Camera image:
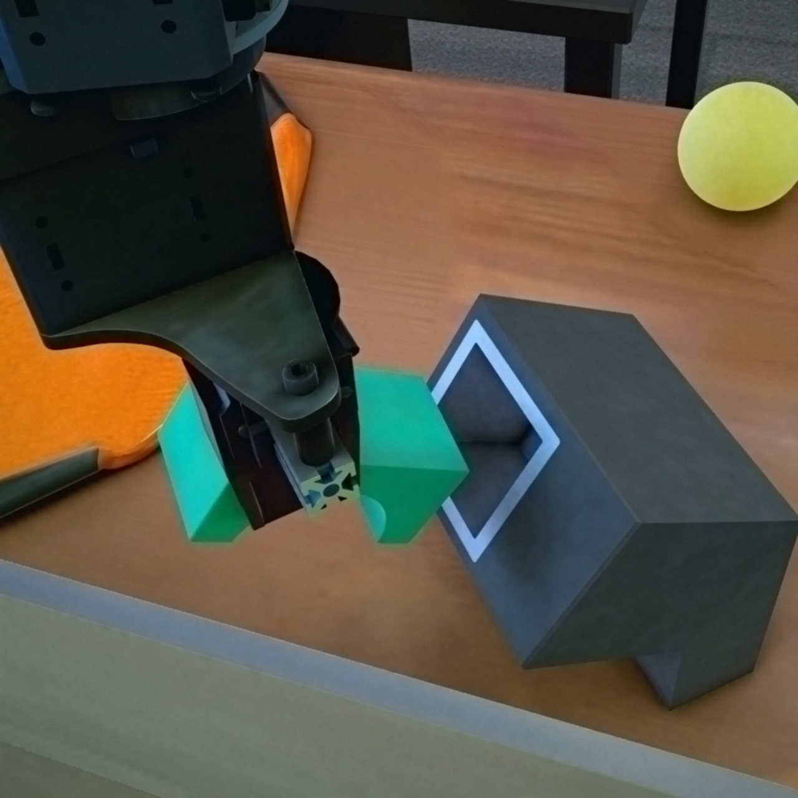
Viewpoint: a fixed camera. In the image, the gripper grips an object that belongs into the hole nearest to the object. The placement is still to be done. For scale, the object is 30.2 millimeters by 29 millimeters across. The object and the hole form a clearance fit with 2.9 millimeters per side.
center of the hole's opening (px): (475,440)
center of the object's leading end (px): (416,459)
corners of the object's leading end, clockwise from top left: (423,375), (471,470), (408,544), (367,449)
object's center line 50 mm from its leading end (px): (238,448)
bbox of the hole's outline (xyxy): [416, 341, 543, 539]
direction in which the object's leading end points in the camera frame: [0.79, 0.08, 0.61]
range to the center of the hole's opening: 28.6 cm
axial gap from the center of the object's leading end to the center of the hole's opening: 16.0 mm
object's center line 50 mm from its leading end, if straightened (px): (233,455)
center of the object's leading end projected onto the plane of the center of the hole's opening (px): (466,461)
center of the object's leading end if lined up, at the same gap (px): (424,438)

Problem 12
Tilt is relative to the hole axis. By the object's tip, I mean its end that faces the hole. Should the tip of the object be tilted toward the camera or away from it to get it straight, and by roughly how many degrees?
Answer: Toward the camera, 2°

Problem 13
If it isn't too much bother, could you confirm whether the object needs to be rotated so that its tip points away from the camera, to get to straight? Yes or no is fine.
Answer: No

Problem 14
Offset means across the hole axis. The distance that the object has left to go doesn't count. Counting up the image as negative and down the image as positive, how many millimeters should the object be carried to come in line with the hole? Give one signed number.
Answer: -5.4 mm

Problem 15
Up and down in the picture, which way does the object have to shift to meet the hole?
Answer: Up

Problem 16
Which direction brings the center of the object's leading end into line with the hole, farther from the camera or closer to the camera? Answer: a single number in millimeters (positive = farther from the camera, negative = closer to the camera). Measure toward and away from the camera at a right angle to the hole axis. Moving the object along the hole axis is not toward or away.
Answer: -3.1

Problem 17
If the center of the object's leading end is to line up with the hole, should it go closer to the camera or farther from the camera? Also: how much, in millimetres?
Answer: closer, 3.1 mm

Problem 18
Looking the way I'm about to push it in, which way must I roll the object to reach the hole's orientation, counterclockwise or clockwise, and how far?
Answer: Counterclockwise, 5°.

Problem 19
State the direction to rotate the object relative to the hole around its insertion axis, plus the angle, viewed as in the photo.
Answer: counterclockwise, 5°

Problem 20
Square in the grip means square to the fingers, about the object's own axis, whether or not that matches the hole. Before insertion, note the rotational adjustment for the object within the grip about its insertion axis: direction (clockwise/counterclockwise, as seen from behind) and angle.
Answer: Counterclockwise, 8°

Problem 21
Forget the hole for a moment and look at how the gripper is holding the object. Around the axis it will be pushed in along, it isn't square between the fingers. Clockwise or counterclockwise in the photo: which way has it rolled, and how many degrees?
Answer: clockwise, 8 degrees
